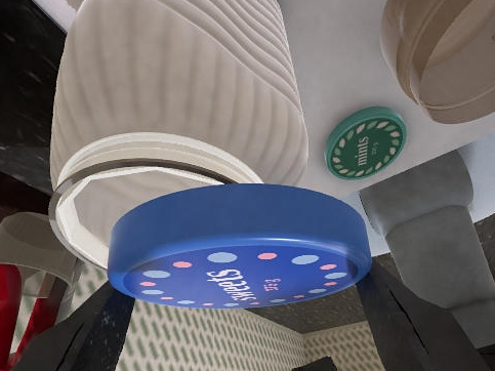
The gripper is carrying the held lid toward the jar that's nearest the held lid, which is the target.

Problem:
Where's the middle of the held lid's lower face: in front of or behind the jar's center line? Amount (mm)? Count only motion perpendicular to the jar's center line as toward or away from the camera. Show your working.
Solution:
Leading end at [242, 255], jar at [174, 246]
Gap along the axis ≈ 10.1 mm
Pushed straight on, it lands at [241, 233]
Its miss has a component of 16.1 px toward the viewer
Scale that way ≈ 1.4 px/mm
Offset = 16.1 / 1.4 = 11.5 mm
Answer: In front, 11.5 mm
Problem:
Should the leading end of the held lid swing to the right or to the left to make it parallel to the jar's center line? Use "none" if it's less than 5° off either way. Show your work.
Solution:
Leading end at [242, 255]
10 mm back along its center line: [243, 280]
If it were straight, that would be at [243, 278]
The difference has a component of 0.8 px to the right
At about 2.73 px/mm, that's 0.8 / 2.73 = 0.3 mm
Its tail end leans asin(0.3 / 10) = 2° that way, so its leading end points to the left
Answer: none
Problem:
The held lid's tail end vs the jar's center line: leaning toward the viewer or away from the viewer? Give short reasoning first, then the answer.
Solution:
If it were straight, the held lid would be seen about 59° from end-on
It's seen about 69° from end-on
Its tail end leans 69 - 59 = 10° away from the viewer, so its leading end points toward the viewer
Answer: Away
